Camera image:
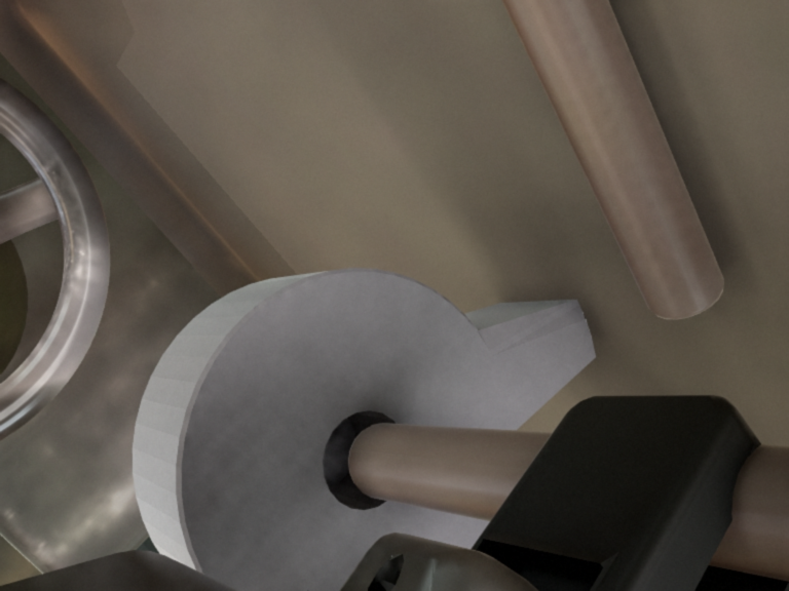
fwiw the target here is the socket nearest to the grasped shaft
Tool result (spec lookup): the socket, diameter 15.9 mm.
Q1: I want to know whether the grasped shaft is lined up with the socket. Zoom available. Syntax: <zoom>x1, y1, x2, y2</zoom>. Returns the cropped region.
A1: <zoom>250, 280, 560, 590</zoom>
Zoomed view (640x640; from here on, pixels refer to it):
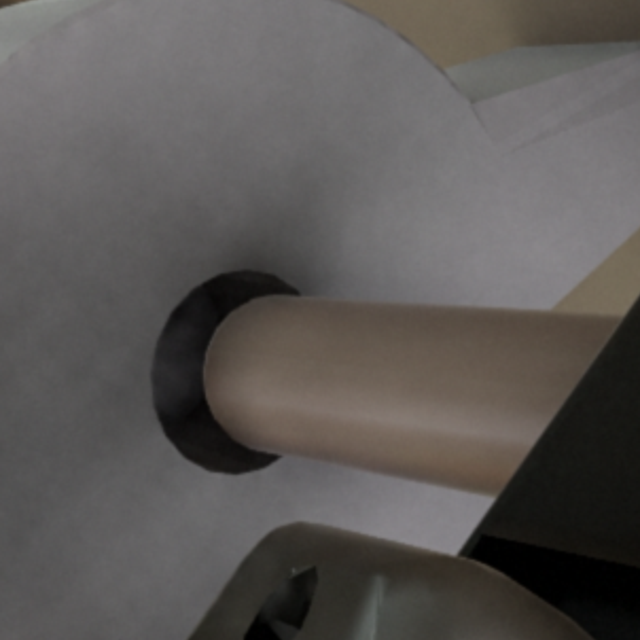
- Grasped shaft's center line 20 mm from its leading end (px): [413, 390]
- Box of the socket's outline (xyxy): [151, 270, 326, 474]
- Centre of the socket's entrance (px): [241, 371]
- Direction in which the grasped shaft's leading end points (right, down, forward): [-0.53, 0.10, 0.84]
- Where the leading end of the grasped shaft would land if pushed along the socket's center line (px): [263, 371]
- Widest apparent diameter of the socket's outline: 205 px
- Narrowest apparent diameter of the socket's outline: 172 px
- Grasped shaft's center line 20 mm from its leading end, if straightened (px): [411, 407]
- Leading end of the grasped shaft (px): [265, 372]
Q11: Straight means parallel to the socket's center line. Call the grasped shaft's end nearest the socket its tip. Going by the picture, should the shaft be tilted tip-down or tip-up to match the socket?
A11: tip-up
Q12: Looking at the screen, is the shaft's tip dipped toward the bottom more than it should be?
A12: Yes
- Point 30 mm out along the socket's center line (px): [472, 429]
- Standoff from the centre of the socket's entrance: 0 mm
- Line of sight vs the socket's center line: 31°
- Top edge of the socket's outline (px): [266, 272]
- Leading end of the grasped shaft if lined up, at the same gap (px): [243, 372]
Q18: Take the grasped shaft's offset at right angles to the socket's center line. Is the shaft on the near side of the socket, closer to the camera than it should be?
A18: No
